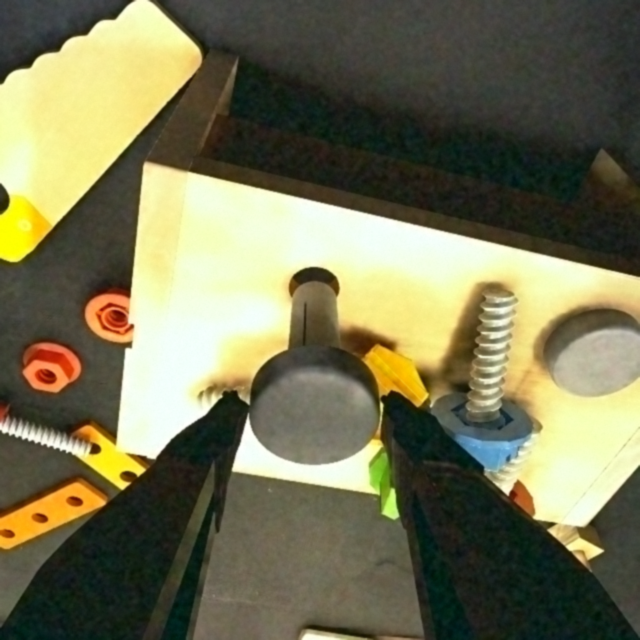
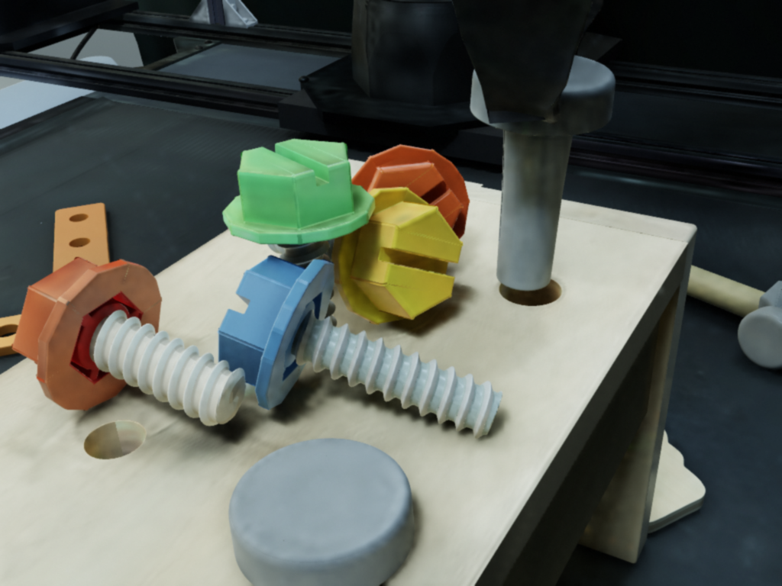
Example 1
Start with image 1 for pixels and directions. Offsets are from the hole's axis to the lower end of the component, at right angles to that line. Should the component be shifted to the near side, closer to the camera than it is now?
Yes
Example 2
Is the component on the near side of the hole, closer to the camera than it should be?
No
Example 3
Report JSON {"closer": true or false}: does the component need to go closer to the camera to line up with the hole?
{"closer": true}
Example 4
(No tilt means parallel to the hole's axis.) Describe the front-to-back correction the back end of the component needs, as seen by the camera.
Leaning away from the camera
